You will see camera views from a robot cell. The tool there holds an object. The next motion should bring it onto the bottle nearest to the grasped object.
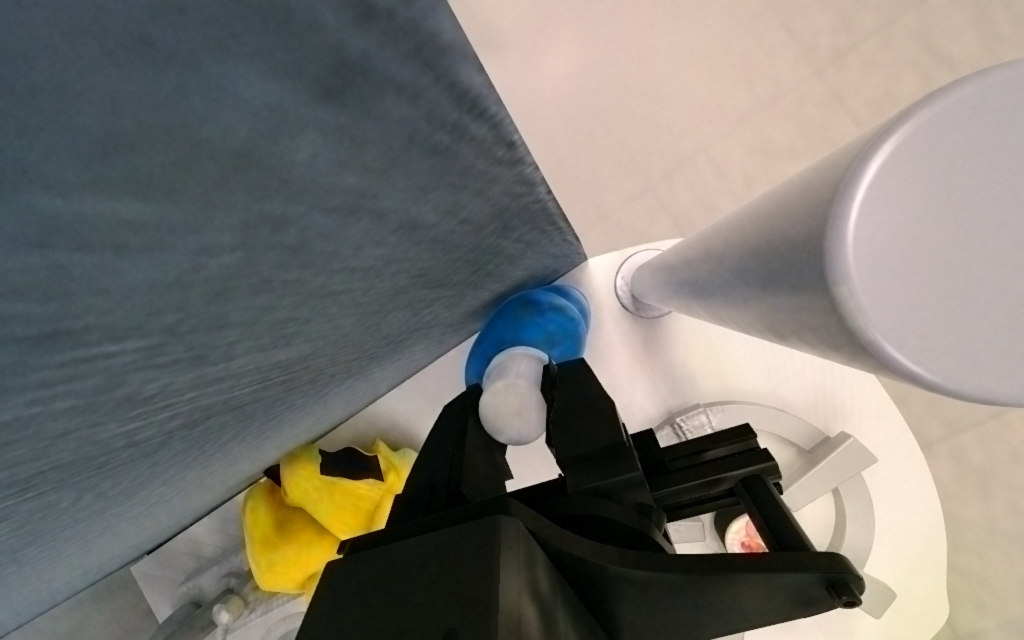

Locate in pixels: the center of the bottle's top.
(507, 370)
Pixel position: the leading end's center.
(523, 382)
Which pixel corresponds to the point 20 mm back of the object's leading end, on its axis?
(515, 408)
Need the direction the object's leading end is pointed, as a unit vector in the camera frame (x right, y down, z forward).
[0.14, -0.19, 0.97]
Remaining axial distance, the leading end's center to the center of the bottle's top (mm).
3.4 mm
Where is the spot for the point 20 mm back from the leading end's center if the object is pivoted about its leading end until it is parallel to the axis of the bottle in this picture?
(509, 399)
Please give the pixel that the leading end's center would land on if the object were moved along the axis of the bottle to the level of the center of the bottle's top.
(525, 380)
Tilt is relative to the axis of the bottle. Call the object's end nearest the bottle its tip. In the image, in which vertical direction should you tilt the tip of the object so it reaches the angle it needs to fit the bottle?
Down
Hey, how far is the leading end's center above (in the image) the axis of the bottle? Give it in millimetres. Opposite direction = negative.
-3.3
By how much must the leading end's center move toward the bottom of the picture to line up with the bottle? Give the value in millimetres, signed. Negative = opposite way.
-3.3
